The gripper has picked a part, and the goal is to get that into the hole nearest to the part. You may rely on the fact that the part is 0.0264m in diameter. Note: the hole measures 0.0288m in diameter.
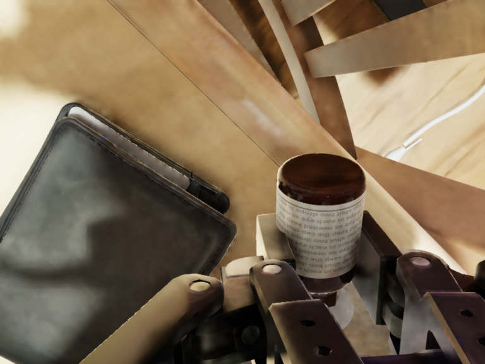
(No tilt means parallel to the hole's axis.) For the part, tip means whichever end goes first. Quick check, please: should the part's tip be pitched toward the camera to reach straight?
No

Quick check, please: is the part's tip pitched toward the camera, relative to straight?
Yes

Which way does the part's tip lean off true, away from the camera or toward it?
Toward

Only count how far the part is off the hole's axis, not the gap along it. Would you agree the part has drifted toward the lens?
Yes

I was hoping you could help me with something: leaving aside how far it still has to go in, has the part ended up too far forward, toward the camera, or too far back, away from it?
forward
